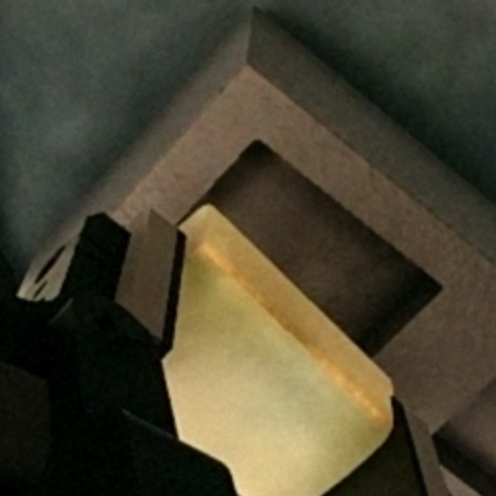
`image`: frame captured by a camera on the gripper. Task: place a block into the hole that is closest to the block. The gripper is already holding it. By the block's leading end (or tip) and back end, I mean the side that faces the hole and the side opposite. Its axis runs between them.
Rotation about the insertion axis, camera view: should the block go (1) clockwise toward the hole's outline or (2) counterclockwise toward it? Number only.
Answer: 2

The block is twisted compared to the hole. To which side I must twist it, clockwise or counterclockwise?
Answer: Counterclockwise

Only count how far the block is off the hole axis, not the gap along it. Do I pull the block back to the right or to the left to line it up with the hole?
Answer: right

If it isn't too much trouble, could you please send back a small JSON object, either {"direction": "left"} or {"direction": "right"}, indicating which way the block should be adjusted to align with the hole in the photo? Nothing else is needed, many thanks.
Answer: {"direction": "right"}

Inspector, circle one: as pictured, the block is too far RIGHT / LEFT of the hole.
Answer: Left

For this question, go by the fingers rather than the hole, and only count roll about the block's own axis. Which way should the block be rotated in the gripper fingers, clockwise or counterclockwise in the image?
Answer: Counterclockwise
